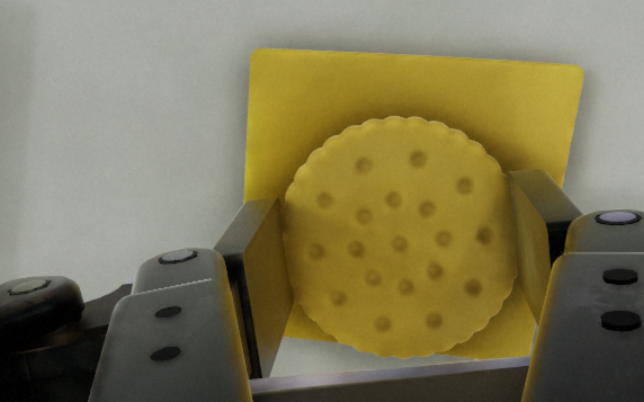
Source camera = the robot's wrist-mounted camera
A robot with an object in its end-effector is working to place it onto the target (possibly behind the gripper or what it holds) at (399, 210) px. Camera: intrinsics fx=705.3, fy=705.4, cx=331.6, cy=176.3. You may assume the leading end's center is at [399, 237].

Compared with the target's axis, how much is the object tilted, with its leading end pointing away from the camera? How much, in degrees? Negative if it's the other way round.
3
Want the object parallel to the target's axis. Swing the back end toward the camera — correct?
No
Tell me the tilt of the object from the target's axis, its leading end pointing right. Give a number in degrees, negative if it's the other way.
0
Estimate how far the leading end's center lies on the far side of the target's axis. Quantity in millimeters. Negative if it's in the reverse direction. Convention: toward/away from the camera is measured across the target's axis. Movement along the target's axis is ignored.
3.0
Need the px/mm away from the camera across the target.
4.6
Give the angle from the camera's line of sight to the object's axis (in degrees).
17
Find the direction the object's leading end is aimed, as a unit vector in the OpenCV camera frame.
[0.08, -0.21, 0.97]
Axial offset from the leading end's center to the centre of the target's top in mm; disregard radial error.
8.1 mm
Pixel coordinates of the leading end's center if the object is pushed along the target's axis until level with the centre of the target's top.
[398, 223]
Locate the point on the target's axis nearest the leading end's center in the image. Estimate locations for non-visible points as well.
[399, 223]
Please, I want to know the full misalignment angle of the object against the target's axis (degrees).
3
